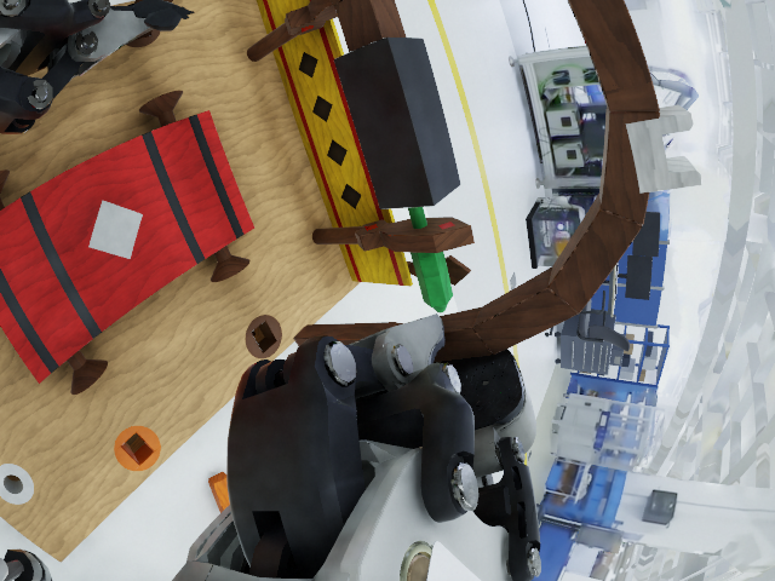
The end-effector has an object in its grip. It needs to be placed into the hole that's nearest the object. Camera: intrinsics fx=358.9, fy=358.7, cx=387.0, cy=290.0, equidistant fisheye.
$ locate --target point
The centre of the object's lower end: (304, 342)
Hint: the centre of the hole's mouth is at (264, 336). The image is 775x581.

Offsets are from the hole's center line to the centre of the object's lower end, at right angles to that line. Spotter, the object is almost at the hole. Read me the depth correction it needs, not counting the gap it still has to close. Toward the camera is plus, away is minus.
-5 mm
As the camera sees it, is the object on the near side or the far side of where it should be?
the near side
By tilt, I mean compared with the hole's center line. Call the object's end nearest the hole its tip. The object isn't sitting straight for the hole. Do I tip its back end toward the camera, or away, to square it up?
Away
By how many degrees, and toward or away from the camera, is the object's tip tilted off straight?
4.8 degrees, away from the camera.
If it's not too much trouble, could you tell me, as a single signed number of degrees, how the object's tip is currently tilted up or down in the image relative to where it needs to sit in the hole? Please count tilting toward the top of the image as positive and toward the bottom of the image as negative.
-8.5°
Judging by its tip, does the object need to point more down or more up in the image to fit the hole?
up
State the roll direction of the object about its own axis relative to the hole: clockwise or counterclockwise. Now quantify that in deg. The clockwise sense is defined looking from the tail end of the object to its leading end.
Counterclockwise, 3.8 degrees
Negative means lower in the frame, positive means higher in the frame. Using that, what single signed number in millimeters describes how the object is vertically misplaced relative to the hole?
+4 mm
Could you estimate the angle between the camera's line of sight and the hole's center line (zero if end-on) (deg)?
35.0 degrees
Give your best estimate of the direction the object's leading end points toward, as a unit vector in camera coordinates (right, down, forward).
[-0.77, 0.09, 0.63]
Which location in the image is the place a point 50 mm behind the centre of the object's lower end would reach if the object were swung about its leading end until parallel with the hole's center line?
(378, 362)
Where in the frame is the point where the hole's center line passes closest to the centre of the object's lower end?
(309, 351)
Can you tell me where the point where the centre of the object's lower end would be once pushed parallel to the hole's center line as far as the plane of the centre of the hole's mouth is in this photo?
(259, 328)
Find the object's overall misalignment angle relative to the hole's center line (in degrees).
9.7 degrees
